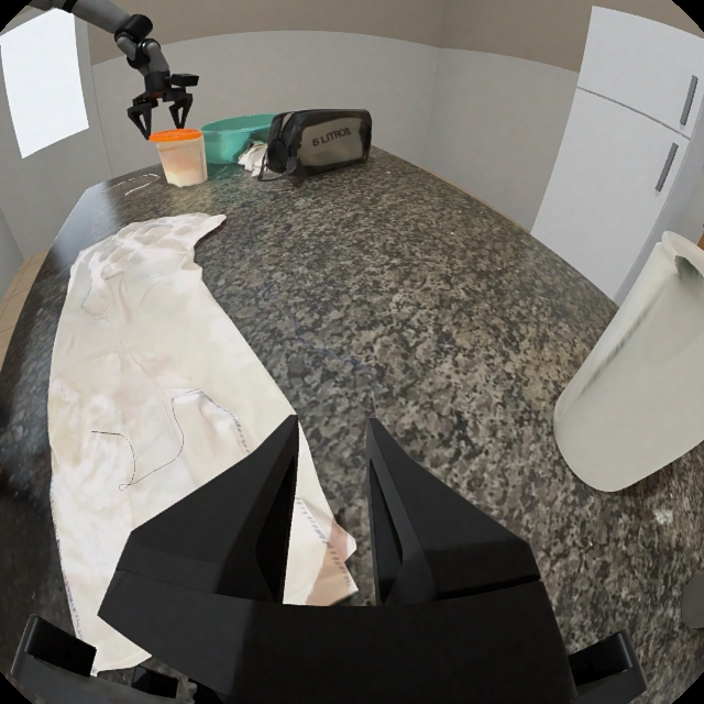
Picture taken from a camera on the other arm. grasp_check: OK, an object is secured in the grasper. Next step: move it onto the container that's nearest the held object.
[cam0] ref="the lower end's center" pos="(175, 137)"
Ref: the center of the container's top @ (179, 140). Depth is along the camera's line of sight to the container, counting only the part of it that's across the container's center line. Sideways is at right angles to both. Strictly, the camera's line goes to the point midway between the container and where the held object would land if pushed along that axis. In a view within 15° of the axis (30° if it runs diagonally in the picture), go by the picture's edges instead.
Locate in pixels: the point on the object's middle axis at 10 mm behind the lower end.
(175, 132)

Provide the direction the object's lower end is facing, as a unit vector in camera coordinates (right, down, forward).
[-0.18, 0.70, 0.69]

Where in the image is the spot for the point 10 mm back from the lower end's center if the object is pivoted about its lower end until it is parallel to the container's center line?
(174, 132)

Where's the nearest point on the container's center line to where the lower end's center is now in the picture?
(178, 135)

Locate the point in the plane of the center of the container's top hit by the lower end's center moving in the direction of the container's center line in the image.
(175, 141)

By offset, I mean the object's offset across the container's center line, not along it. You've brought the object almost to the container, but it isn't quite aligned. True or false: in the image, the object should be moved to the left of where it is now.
False

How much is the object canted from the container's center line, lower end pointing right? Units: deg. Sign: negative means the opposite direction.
-8

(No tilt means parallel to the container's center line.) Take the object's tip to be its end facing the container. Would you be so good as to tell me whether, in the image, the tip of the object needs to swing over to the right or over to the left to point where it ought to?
It needs to swing 8° over to the right.
